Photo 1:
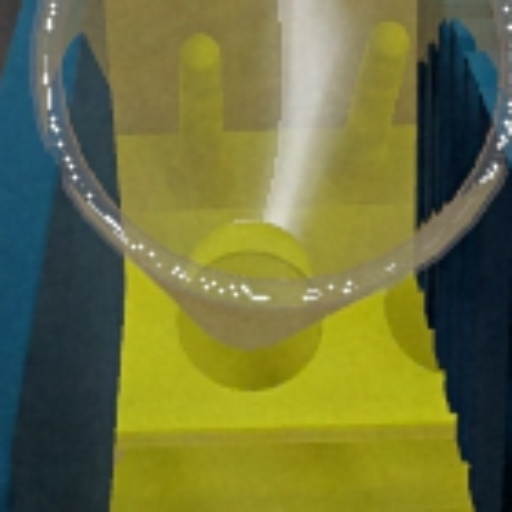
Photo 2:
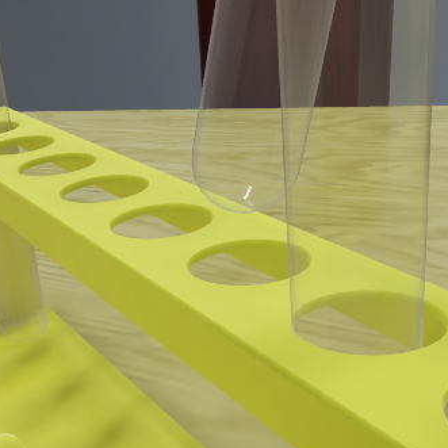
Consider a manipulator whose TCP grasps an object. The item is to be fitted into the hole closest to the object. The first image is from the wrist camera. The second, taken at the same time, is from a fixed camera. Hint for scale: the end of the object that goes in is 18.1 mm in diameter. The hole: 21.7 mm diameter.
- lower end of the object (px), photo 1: [249, 287]
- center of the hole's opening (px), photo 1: [250, 319]
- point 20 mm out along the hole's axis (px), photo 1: [253, 282]
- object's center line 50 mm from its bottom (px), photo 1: [251, 266]
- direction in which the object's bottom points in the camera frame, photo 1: [0.01, 0.12, 0.99]
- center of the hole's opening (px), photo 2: [248, 261]
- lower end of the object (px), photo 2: [236, 211]
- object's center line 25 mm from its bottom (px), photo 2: [264, 61]
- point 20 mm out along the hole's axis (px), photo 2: [244, 152]
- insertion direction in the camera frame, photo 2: [0.14, 0.87, 0.47]
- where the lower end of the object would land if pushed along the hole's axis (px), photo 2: [238, 264]
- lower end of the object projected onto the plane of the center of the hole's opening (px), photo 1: [247, 305]
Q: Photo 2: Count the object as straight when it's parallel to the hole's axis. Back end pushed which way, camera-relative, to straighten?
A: Toward the camera.
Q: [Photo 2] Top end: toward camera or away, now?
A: away
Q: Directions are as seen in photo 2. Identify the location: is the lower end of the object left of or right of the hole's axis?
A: left
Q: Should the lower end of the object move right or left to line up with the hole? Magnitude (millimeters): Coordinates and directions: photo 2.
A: right, 2 mm
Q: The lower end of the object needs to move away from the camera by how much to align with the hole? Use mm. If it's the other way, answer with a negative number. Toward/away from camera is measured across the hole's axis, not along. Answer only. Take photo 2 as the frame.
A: 1
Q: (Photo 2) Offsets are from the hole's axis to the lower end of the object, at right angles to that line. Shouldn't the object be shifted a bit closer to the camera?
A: No
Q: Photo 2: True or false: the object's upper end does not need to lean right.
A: true
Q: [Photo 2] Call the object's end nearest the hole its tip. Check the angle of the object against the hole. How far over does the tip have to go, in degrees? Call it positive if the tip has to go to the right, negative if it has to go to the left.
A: +12.4°
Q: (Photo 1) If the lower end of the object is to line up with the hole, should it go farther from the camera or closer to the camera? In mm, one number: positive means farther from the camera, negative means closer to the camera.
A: -2
